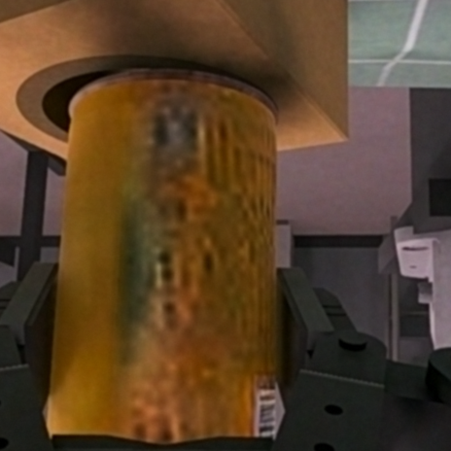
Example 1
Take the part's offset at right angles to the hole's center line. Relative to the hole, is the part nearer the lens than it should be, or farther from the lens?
Nearer
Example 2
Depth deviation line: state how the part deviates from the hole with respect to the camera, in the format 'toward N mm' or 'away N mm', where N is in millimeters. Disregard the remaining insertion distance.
toward 9.3 mm
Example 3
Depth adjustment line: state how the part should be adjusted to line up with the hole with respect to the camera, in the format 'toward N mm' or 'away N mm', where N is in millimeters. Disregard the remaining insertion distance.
away 9.3 mm
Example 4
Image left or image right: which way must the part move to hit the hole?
Image left
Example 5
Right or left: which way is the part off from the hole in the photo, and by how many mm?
Right, 6.4 mm
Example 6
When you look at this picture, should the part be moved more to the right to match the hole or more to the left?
left
